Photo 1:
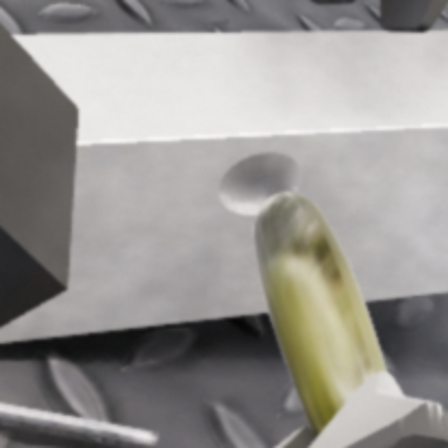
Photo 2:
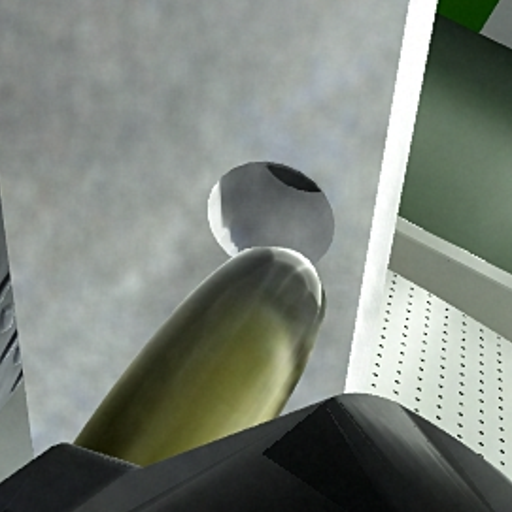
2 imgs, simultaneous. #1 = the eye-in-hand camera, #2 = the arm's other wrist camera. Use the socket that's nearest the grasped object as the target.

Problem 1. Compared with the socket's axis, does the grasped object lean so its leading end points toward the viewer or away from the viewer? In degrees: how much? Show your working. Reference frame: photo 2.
Leading end at (285, 276)
30 mm back along its center line: (185, 418)
If it were straight, that would be at (219, 417)
The difference has a component of 18.5 px away from the viewer
At about 5.76 px/mm, that's 18.5 / 5.76 = 3.2 mm
Its rear end leans asin(3.2 / 30) = 6° that way, so its leading end points toward the viewer
Answer: 6 degrees toward
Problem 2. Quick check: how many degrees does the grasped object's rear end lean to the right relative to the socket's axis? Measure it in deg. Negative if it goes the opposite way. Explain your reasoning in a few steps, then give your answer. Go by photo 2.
Leading end at (285, 276)
30 mm back along its center line: (185, 418)
If it were straight, that would be at (219, 417)
The difference has a component of 29.7 px to the left
At about 8.52 px/mm, that's 29.7 / 8.52 = 3.5 mm
Its rear end leans asin(3.5 / 30) = 7° that way, so its leading end points to the right
Answer: -7
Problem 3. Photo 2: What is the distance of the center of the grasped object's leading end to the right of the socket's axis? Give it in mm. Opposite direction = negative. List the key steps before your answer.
Leading end at (285, 276), socket at (269, 220)
Gap along the axis ≈ 12.6 mm
Pushed straight in, it lands at (307, 230)
Its miss has a component of 38.5 px to the right
Scale that way ≈ 6.7 px/mm
Offset = 38.5 / 6.7 = 5.7 mm
Answer: 5.7
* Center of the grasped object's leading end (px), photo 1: (281, 205)
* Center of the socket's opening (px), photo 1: (260, 184)
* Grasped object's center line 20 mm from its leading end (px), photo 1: (309, 285)
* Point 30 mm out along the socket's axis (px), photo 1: (294, 287)
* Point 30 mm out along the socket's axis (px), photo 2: (206, 338)
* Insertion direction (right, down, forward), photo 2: [0.38, -0.59, 0.71]
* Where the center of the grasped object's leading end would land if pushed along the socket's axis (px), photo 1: (267, 165)
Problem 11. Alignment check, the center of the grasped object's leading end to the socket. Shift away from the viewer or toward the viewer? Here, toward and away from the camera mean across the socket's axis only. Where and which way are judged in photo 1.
Away
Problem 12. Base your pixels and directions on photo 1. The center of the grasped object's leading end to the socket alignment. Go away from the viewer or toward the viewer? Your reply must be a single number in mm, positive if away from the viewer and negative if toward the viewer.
5.2
